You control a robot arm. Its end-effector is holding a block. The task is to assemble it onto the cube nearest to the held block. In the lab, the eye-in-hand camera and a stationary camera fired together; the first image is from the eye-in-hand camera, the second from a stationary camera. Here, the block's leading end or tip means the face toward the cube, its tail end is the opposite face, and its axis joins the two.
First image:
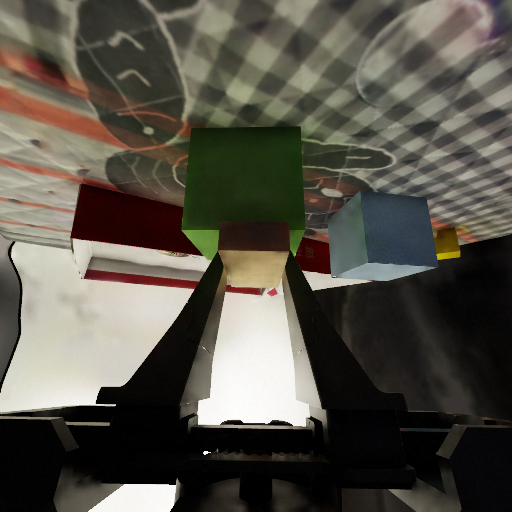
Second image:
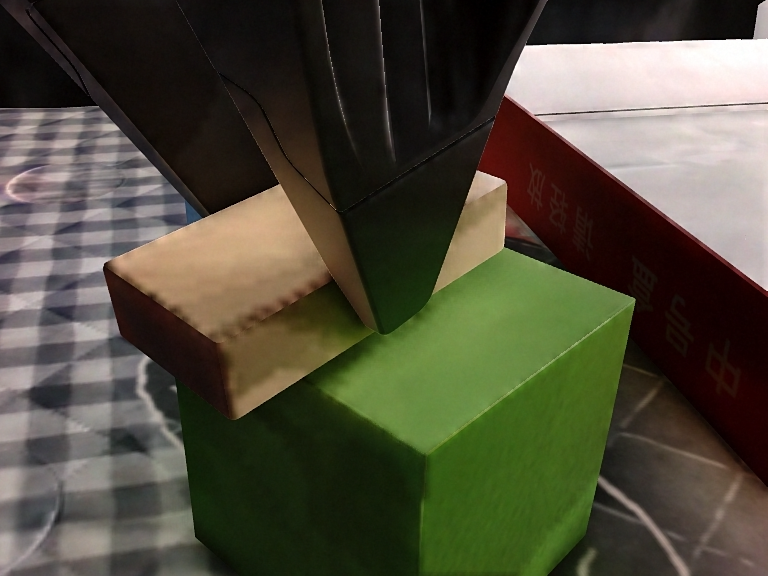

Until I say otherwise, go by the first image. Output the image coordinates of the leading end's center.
[254, 248]
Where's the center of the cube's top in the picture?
[247, 248]
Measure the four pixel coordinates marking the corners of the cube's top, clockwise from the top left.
[180, 229], [306, 230], [293, 261], [207, 260]
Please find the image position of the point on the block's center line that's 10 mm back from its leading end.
[254, 266]
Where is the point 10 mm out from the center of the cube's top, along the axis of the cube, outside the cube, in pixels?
[246, 264]
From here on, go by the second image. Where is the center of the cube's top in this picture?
[403, 294]
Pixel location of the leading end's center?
[325, 290]
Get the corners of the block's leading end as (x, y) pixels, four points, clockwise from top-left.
[118, 337], [387, 199], [506, 249], [232, 426]
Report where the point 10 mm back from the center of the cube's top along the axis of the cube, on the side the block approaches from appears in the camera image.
[405, 244]
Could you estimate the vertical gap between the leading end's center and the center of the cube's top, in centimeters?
0.44
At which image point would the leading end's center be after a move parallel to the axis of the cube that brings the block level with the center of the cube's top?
[325, 312]
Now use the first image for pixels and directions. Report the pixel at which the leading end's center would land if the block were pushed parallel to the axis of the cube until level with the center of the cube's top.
[255, 240]
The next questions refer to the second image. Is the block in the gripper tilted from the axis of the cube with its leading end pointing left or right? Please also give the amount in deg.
3.8° right
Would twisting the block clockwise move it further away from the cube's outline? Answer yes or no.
Yes
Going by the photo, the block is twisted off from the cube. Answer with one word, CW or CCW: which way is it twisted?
CW
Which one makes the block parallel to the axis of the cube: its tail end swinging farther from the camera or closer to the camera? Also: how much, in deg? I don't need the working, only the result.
3.9° farther
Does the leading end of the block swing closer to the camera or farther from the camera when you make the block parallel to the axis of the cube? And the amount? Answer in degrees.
3.9° closer
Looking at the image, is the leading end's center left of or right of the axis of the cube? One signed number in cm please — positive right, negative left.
-1.36
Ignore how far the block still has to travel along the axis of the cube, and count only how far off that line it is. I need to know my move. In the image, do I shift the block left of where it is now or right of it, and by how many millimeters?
Right of it, 13.6 mm
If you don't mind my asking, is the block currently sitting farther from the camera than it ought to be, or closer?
closer
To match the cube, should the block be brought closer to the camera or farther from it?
Farther
